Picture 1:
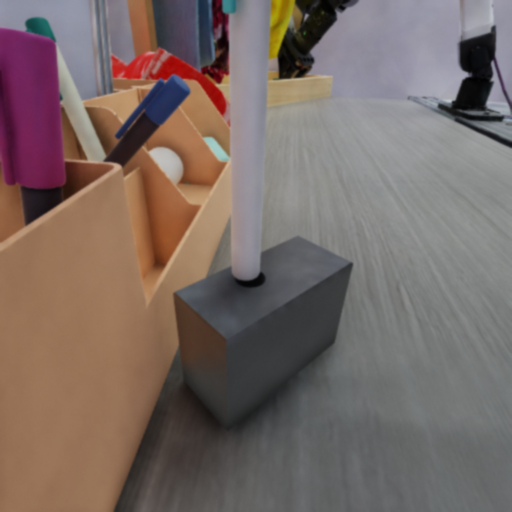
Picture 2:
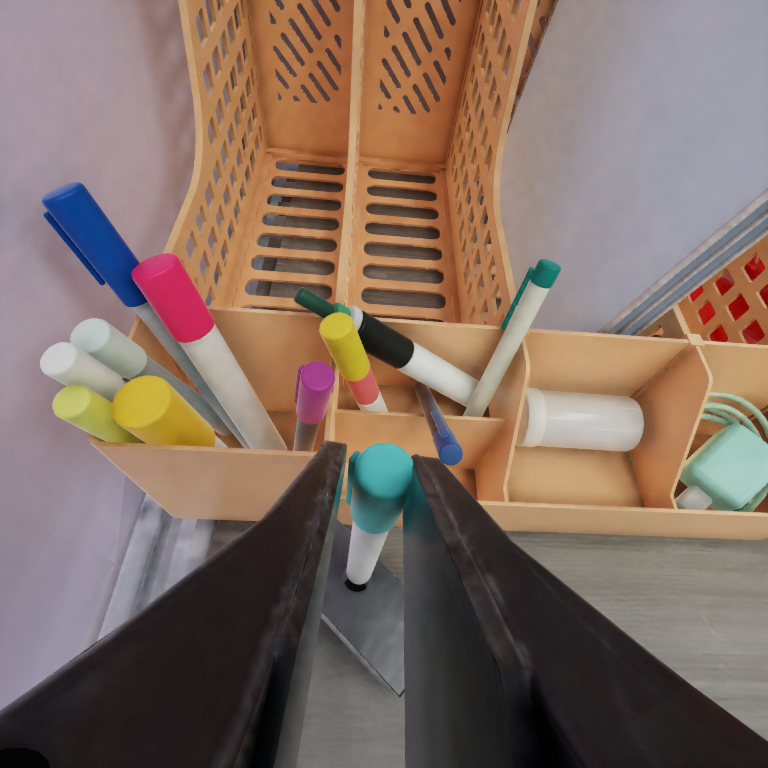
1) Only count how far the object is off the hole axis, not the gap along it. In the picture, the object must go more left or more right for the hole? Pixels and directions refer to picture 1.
More right

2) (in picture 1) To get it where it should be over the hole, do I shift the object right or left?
right

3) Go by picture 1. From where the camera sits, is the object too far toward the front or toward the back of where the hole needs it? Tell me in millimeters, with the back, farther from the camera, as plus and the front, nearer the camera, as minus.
+0.6 mm
